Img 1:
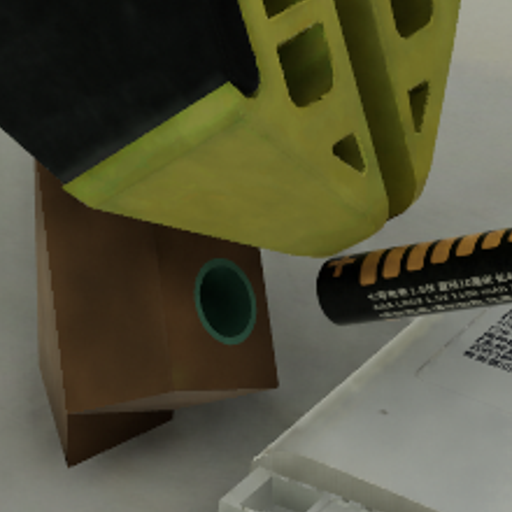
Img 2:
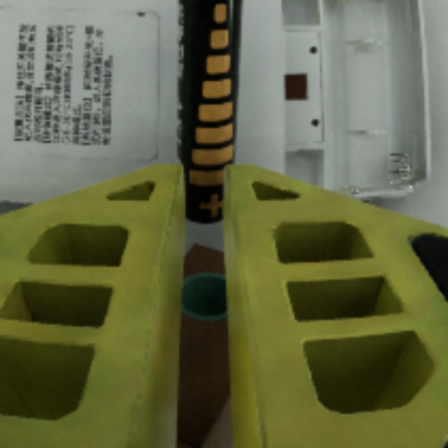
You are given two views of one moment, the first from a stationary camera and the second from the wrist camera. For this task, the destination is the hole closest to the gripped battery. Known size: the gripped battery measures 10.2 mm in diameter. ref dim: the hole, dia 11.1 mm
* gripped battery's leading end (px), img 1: (331, 293)
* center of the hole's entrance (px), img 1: (225, 301)
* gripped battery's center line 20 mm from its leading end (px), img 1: (441, 276)
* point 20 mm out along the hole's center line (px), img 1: (323, 276)
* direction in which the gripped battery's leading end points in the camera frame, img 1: [-0.67, 0.16, 0.72]
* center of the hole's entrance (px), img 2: (208, 295)
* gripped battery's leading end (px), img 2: (204, 213)
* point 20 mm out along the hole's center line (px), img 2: (209, 221)
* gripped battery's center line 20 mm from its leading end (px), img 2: (207, 117)
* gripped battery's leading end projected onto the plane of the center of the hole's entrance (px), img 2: (204, 285)
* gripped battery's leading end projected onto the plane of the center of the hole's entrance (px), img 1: (236, 316)
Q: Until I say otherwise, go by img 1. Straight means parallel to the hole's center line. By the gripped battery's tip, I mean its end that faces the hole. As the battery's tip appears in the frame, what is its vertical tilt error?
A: Tip tilted up
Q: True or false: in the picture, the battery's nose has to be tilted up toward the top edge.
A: False
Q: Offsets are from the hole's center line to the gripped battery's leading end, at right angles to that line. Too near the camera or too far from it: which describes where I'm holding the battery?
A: Too far from it.
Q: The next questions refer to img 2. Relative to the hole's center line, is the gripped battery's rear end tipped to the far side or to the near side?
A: far side
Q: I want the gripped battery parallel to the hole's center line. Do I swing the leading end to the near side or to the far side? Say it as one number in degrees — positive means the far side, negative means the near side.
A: 4
